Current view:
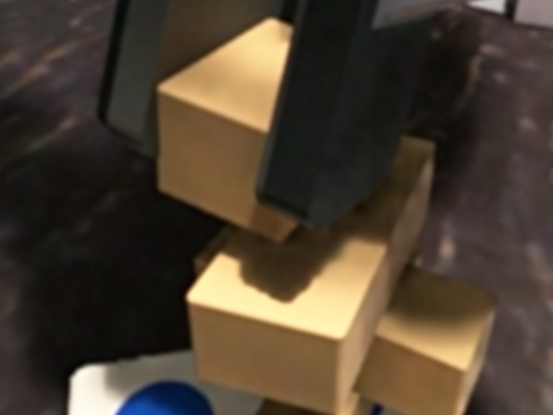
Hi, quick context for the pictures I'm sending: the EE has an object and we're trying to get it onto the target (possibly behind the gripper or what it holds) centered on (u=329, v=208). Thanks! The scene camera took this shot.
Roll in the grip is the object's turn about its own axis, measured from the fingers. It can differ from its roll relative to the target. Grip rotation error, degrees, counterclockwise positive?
+3°

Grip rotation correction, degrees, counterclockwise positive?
-3°

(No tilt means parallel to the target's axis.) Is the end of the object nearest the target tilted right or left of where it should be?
left

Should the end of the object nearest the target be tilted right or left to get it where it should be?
right

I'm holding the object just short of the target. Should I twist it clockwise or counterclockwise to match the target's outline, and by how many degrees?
Counterclockwise, 4 degrees.

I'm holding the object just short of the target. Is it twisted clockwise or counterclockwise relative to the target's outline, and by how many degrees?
Clockwise, 4 degrees.

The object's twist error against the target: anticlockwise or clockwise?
The twist error is clockwise.

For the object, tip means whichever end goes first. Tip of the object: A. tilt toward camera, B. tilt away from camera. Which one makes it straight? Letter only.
B

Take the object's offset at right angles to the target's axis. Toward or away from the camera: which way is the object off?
Away from the camera

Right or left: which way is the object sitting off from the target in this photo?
left
